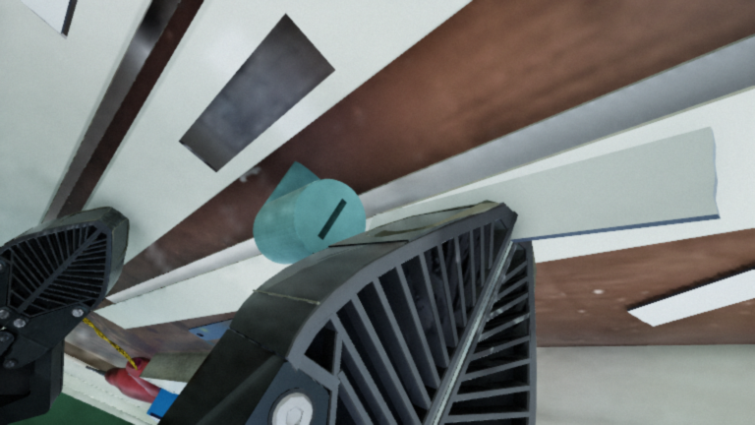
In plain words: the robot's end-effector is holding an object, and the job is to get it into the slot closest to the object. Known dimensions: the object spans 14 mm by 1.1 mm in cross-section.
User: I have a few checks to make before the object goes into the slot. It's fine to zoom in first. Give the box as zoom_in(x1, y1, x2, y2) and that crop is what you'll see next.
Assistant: zoom_in(260, 160, 400, 300)
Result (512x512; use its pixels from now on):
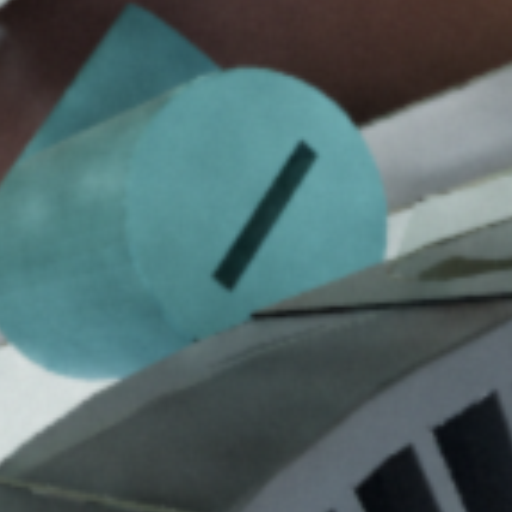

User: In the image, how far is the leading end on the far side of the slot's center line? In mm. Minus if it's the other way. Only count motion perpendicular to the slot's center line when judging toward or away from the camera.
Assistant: 2

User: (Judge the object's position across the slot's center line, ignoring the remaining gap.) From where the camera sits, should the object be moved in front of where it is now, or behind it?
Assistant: in front

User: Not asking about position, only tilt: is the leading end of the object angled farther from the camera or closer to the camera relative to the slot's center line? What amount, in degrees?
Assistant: 2° closer

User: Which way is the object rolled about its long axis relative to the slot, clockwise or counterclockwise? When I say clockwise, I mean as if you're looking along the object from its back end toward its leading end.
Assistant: counterclockwise
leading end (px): [390, 282]
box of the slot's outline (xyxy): [211, 139, 318, 292]
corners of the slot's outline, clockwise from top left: [301, 139], [318, 155], [230, 292], [211, 276]
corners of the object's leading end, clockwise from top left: [415, 202], [425, 210], [364, 367], [353, 360]
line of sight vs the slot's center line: 31°
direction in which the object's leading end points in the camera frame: [-0.61, 0.17, 0.78]
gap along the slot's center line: 14 mm
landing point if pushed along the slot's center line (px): [300, 297]
